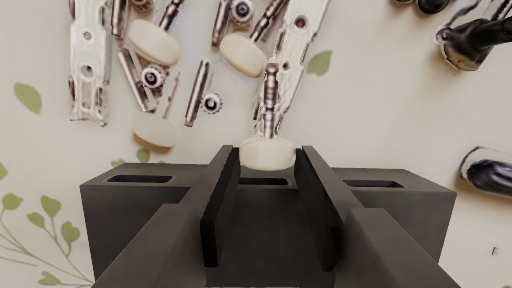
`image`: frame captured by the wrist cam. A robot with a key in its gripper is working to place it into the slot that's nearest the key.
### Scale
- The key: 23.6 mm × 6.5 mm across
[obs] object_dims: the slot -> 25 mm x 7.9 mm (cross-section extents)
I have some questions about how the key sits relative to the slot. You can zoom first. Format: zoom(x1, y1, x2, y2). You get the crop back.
zoom(180, 60, 370, 250)
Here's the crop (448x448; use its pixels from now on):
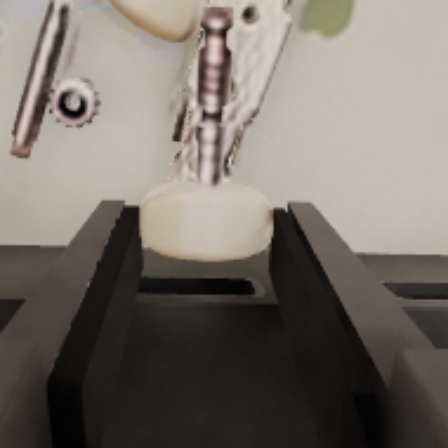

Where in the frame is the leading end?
[204, 255]

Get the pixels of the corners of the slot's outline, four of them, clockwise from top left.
[120, 276], [249, 278], [257, 296], [116, 293]

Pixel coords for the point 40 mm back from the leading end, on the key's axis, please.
[214, 19]

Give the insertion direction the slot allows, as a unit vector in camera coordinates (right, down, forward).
[-0.03, 0.98, 0.21]

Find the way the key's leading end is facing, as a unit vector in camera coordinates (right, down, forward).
[-0.02, 0.95, 0.32]

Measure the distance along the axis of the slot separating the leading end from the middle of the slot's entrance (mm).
6.1 mm

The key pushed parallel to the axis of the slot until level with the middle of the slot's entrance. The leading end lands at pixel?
[202, 287]

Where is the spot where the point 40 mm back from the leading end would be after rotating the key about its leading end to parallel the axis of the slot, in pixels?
[215, 21]

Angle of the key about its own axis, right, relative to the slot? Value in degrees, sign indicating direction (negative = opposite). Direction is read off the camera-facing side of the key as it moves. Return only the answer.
-3.0

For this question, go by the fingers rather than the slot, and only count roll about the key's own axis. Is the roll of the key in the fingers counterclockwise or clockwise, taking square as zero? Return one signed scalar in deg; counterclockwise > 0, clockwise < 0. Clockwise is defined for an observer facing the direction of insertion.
0.7

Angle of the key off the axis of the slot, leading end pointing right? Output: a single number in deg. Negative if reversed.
0.5

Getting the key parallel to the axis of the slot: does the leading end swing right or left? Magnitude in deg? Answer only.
Left, 0.5°

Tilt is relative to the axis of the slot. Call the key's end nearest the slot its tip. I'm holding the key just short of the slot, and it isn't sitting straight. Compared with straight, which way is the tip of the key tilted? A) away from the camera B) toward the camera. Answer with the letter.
A

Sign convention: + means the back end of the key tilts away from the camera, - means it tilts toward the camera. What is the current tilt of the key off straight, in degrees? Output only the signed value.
-6.5
